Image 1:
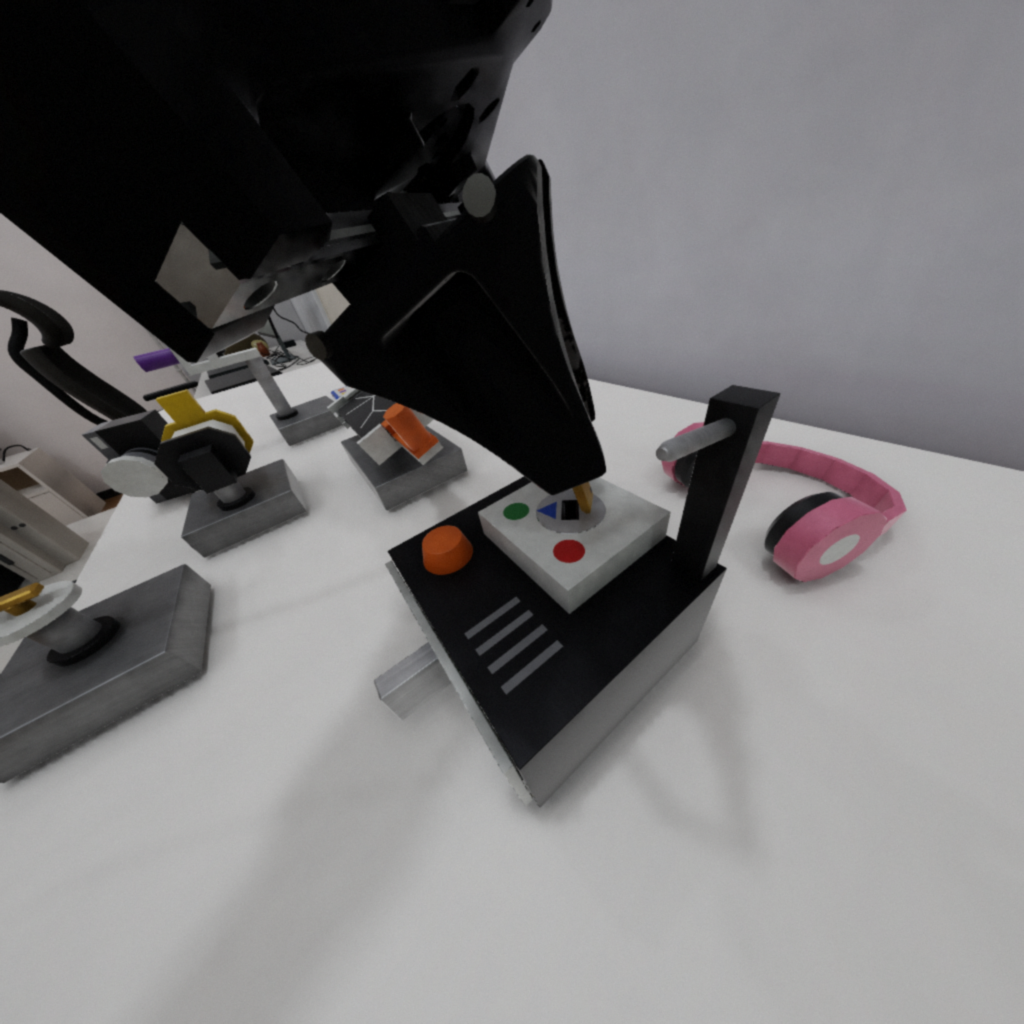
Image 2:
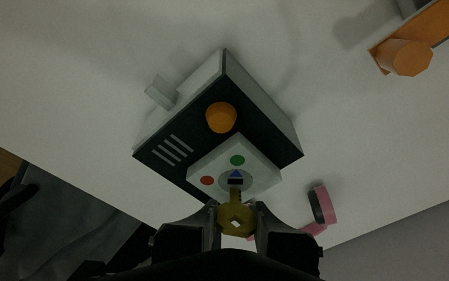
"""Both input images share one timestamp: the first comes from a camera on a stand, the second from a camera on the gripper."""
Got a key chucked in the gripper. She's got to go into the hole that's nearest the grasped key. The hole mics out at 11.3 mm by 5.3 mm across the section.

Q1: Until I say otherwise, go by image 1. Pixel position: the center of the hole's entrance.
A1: [570, 509]
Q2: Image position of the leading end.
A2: [589, 507]
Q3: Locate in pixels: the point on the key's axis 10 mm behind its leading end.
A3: [582, 489]
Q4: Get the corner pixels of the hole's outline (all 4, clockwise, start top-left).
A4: [563, 501], [577, 500], [577, 518], [562, 519]
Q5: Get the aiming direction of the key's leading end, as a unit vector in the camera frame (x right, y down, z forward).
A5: [0.41, 0.71, 0.57]
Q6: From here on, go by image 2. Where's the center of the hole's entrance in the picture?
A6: [235, 181]
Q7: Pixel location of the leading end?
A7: [234, 189]
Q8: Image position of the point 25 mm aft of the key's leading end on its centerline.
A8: [235, 207]
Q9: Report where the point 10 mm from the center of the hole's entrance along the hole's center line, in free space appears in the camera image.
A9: [235, 190]
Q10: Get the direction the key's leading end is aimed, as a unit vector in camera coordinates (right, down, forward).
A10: [0.02, -0.38, 0.92]
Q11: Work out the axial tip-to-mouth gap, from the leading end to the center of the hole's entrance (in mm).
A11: 1
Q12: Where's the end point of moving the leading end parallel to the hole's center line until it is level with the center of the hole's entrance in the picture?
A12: [234, 188]
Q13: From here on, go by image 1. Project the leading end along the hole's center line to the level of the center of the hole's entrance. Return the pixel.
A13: [589, 509]
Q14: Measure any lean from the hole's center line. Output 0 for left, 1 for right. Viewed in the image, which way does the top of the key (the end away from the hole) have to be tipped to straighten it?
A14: 1
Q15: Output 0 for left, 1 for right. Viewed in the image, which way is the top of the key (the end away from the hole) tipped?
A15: 0
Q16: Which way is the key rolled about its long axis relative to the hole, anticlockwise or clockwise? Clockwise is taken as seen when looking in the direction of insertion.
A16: Clockwise
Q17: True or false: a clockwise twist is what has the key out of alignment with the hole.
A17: True
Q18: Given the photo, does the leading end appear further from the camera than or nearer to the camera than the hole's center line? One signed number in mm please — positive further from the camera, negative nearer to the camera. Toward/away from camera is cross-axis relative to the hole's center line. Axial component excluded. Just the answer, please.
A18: 0
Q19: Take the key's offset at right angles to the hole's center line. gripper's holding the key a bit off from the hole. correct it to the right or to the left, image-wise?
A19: to the left
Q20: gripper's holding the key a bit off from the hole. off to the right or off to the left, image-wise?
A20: to the right
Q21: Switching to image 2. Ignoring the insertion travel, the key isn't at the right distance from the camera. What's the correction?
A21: Bring it closer to the camera.
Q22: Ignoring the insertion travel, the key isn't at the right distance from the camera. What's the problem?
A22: It's too far from the camera.
